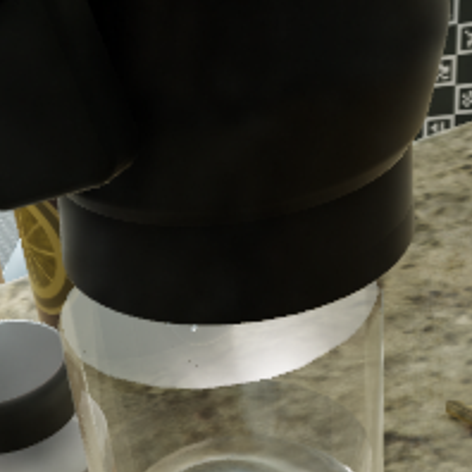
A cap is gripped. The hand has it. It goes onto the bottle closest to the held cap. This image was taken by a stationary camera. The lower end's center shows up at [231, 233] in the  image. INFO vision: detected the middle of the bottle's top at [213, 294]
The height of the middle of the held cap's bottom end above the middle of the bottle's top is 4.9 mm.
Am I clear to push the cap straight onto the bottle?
Not yet. Shift the cap 3.3 mm left and 7.5 mm toward the camera. Then guide it straight on.
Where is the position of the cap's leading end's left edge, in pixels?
[62, 253]
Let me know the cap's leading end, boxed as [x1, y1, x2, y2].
[62, 158, 414, 326]
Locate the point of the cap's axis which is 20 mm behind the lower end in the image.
[223, 94]
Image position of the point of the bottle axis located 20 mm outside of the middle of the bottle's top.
[198, 161]
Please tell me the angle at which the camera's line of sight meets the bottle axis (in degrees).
58
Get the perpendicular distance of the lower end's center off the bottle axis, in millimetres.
8.2
